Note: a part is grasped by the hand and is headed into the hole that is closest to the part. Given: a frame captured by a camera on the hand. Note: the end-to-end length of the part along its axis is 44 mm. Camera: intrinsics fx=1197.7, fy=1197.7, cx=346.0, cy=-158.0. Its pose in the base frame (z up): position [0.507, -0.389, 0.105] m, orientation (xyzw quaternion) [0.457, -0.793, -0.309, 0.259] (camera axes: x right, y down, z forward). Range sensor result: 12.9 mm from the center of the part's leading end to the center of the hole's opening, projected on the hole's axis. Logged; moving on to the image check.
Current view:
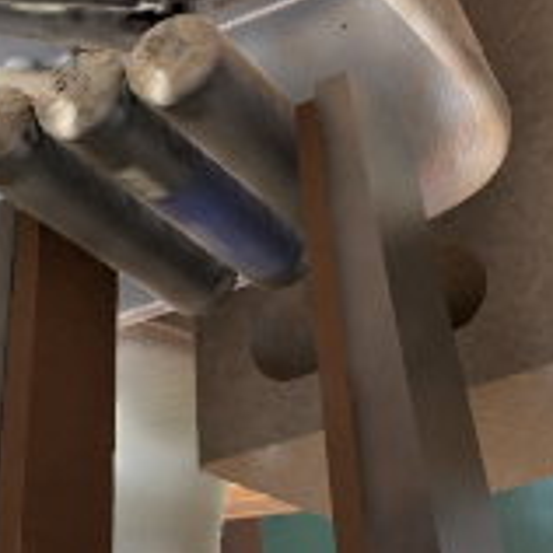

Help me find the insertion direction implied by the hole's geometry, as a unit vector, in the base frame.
[-1.00, 0.00, 0.00]
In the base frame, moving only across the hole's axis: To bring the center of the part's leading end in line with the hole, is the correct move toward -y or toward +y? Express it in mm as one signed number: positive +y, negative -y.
-4
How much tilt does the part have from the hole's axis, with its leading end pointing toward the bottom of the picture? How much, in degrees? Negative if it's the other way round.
2
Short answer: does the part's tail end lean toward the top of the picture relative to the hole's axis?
Yes
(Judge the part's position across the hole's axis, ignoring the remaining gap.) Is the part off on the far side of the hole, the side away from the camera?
Yes
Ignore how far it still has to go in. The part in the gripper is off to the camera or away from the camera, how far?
Away from the camera, 6 mm.
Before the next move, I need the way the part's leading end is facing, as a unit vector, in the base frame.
[-1.00, 0.03, 0.03]
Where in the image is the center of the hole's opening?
(364, 312)
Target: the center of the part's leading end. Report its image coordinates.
(283, 254)
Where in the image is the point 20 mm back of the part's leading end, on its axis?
(198, 187)
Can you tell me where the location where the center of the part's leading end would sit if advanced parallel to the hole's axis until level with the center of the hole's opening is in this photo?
(332, 287)
